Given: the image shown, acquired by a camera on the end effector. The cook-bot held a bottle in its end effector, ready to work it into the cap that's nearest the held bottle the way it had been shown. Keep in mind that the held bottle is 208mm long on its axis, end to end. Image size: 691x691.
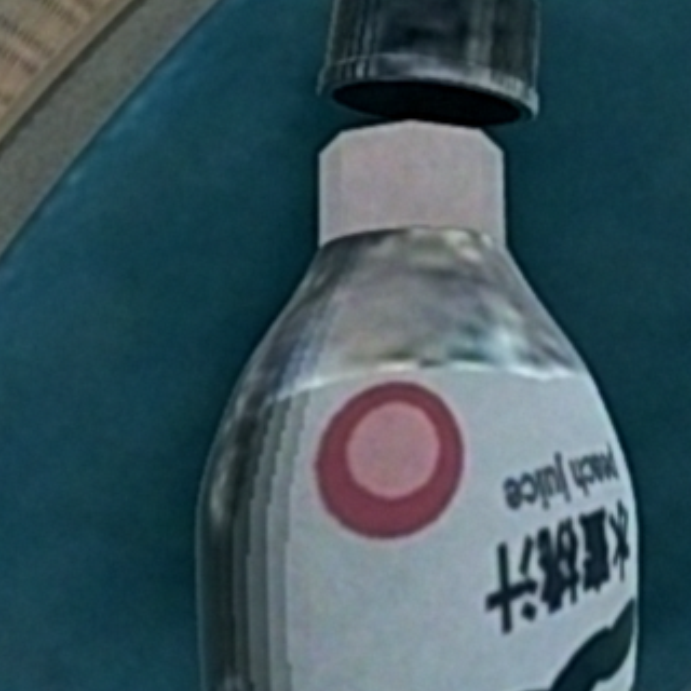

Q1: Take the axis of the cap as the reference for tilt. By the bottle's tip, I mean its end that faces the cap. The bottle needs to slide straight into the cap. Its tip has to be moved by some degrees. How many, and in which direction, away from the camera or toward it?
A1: 8 degrees, toward the camera.
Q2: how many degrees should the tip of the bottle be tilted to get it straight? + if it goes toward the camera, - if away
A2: +8°
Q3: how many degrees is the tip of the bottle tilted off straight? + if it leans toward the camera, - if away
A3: -8°
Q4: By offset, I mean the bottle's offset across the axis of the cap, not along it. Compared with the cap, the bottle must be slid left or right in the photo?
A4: Right
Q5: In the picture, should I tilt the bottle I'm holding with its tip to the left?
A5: No
